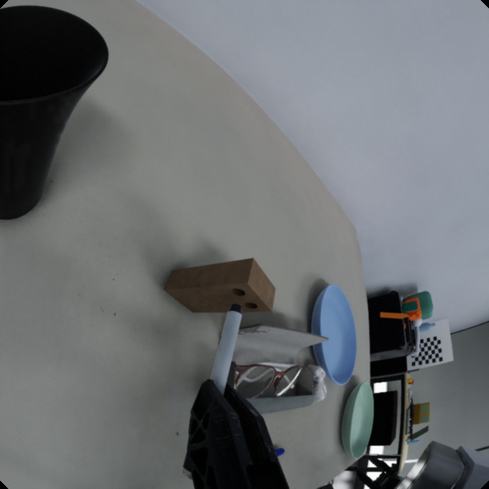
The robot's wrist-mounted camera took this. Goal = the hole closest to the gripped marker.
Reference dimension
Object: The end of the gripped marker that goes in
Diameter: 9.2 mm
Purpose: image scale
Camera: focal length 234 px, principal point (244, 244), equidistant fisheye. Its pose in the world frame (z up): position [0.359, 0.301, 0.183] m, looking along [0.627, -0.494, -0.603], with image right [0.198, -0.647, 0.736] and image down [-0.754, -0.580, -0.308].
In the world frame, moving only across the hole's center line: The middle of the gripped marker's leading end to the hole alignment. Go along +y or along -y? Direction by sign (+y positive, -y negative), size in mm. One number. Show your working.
Move right ≈ -1.3 mm, along [0.00, -0.75, 0.66]
Move to the far side ≈ 6.7 mm, along [0.00, -0.66, -0.75]
y: -1.3 × -0.75 + 6.7 × -0.66 = -3.4 mm
So: -3.4
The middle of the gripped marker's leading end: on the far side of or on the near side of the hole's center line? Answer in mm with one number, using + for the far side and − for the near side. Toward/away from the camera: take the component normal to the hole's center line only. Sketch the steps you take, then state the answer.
Leading end at (236, 305), hole at (237, 292)
Gap along the axis ≈ 13.0 mm
Pushed straight in, it lands at (240, 288)
Its miss has a component of 4.6 px to the near side
Scale that way ≈ 0.68 px/mm
Offset = 4.6 / 0.68 = 6.8 mm
So: -6.8
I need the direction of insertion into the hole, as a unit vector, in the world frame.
[1.00, 0.00, 0.00]
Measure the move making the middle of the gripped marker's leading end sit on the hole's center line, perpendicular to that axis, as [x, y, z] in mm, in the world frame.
[0.0, -3.4, -5.9]
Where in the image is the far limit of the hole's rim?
(237, 295)
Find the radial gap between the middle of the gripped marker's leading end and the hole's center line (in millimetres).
6.9 mm
